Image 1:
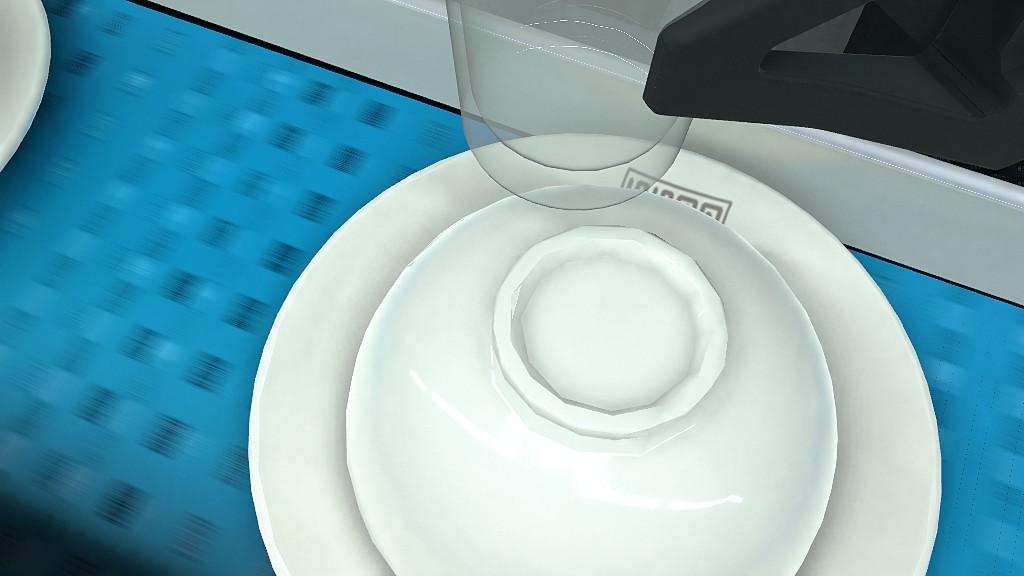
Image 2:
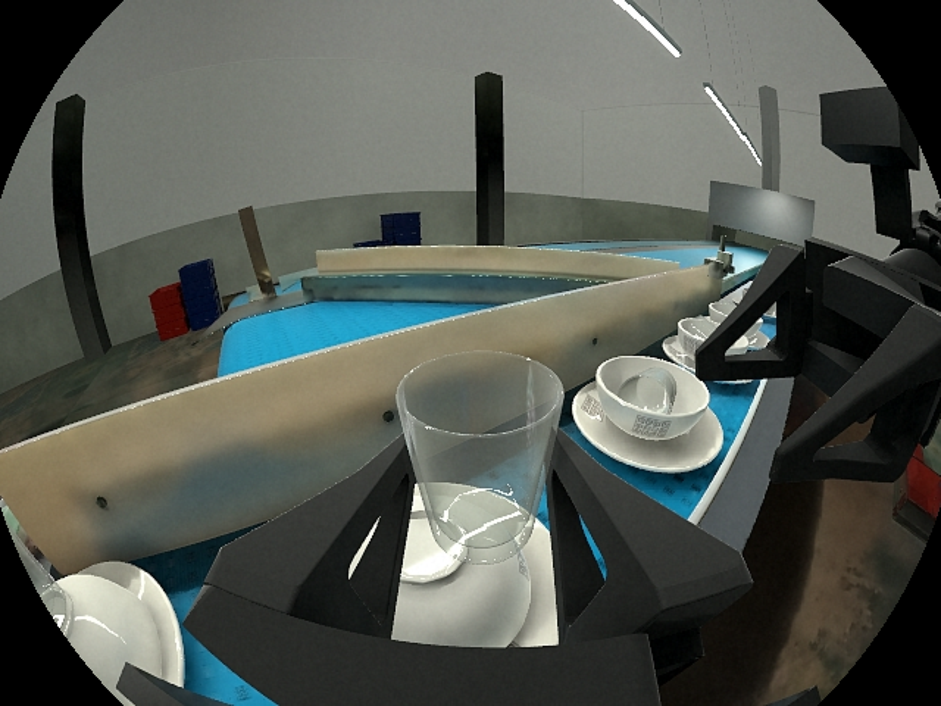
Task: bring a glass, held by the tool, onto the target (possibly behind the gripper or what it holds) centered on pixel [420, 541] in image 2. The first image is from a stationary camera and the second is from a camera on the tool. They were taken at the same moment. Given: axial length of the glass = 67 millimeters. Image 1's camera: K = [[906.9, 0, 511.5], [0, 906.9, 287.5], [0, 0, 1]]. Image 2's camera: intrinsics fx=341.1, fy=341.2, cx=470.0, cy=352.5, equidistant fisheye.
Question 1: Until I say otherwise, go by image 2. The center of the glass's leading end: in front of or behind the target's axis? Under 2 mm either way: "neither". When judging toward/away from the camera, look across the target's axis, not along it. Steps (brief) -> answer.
Image 2: bottom at [482, 525], target at [420, 541]
Image 1: bottom at [572, 126], target at [611, 320]
Let g be the gap along the axis, d the offset away from image 2's camera, and s the offset to the right in image 2
s ≈ 27.4 mm
In image 2 it looks 1.1 mm out along the axis: 0.56 g + 0.82 d - 0.12 s = 1.1
In image 1 it looks 33.3 mm out along the axis: 0.48 g - 0.7 d + 0.53 s = 33.3
Solving: g = 23.5 mm, d = -10.7 mm
So: In front
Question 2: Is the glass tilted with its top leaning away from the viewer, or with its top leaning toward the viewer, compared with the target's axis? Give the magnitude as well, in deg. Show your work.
Bottom at [482, 525]
50 mm back along its center line: [481, 430]
If it were straight, that would be at [483, 431]
The difference has a component of 0.7 px away from the viewer
At about 2.0 px/mm, that's 0.7 / 2.0 = 0.4 mm
Its top leans asin(0.4 / 50) = 0° that way
So: 0 degrees
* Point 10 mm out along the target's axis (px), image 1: [617, 295]
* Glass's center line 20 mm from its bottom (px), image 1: [581, 49]
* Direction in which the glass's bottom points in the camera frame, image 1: [-0.02, 0.48, 0.87]
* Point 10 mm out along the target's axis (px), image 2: [417, 529]
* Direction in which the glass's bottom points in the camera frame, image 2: [0.03, 0.91, 0.42]
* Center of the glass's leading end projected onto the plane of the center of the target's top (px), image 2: [481, 554]
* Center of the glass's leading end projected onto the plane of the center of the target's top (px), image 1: [563, 199]
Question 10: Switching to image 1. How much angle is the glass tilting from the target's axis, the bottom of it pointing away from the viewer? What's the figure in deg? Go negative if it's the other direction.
1
